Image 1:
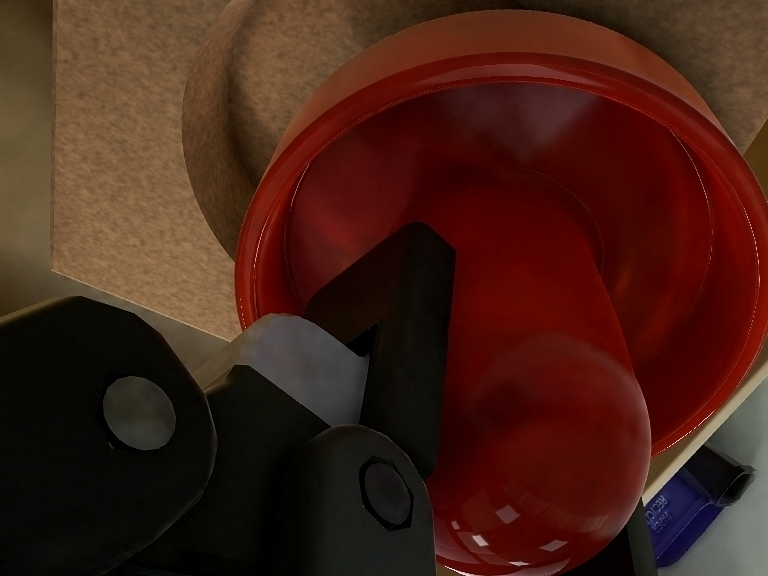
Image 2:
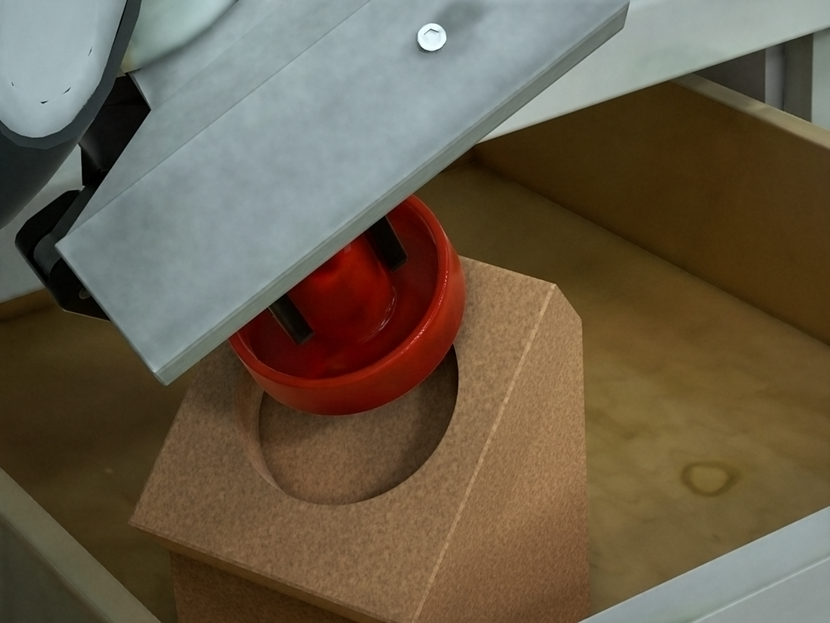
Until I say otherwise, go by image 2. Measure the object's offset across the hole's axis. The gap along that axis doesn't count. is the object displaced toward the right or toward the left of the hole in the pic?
toward the right
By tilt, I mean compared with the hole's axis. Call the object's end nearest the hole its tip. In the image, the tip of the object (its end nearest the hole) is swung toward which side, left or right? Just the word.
left
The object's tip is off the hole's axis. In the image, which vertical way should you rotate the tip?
Up
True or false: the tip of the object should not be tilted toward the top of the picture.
False
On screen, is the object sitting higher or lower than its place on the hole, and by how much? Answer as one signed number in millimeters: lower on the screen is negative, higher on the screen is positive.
+21.3 mm
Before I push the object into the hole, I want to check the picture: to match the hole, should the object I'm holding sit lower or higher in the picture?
lower
